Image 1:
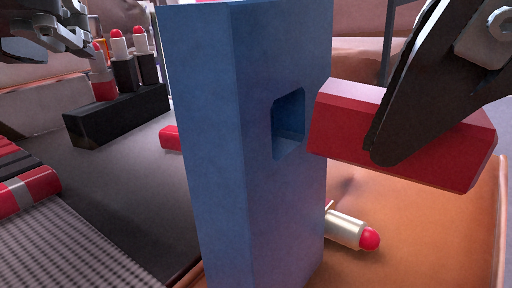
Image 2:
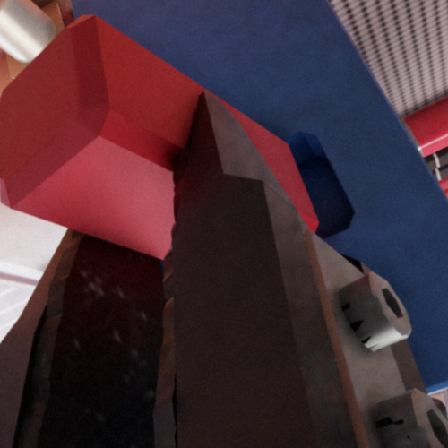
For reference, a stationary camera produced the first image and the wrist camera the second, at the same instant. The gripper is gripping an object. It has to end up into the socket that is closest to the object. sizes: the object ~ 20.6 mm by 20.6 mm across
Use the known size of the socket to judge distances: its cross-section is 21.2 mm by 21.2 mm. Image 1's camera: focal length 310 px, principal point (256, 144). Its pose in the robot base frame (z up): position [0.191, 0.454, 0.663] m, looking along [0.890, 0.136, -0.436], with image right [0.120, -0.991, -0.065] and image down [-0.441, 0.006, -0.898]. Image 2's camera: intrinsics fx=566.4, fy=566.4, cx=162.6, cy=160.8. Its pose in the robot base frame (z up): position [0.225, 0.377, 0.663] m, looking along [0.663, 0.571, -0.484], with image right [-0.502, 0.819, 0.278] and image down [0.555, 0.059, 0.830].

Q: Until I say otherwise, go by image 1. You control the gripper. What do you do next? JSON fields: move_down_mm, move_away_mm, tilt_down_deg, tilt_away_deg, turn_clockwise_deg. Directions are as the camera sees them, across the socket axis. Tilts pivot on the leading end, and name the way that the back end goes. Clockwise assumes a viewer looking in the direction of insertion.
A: {"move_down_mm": 4.9, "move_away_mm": -2.4, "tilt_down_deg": -3, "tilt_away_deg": -17, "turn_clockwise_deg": -1}

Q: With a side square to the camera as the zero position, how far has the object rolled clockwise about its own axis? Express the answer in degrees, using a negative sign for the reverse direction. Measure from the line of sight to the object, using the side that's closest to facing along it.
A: -23

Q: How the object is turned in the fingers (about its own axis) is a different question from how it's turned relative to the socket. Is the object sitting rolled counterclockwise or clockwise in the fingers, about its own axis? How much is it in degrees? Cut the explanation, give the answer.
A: 2° clockwise
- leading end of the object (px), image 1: (318, 114)
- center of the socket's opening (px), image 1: (289, 123)
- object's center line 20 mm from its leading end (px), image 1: (382, 129)
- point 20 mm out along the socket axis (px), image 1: (346, 135)
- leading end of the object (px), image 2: (254, 210)
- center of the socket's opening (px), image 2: (281, 196)
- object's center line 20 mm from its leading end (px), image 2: (178, 173)
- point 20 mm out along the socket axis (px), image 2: (247, 161)
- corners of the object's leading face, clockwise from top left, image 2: (198, 191), (284, 134), (324, 234), (223, 288)
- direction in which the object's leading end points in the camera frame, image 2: [0.68, 0.34, 0.64]
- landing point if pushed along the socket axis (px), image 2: (268, 222)
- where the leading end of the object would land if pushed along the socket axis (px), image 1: (295, 110)
